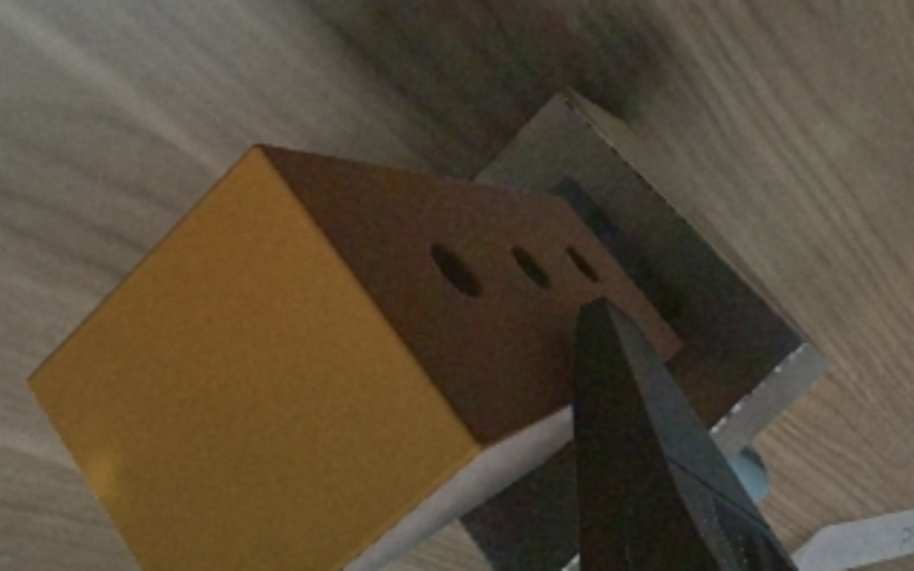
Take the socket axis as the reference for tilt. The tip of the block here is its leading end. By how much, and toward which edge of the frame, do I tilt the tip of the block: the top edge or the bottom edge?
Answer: 10° toward the bottom edge

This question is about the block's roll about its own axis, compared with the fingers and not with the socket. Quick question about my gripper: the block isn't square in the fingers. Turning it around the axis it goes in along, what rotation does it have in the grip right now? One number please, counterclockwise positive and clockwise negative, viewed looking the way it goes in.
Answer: 15°

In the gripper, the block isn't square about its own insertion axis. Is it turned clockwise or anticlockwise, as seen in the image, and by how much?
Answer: anticlockwise, 15°

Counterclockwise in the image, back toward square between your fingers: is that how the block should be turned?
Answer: No

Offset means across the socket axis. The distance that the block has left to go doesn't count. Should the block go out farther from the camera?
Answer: Yes

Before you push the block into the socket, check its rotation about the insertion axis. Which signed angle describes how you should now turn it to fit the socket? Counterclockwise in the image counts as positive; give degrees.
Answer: +5°

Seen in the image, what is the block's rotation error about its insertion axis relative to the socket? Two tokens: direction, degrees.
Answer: clockwise 5

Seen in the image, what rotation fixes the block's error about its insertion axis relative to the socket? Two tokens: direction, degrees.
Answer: anticlockwise 5

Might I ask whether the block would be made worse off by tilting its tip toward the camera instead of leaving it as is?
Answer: No

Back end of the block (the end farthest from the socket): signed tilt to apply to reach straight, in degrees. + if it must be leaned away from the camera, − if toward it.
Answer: 8°

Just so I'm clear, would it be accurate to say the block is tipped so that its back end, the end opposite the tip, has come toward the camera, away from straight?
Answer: Yes

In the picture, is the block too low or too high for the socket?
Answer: It's too low in the picture.
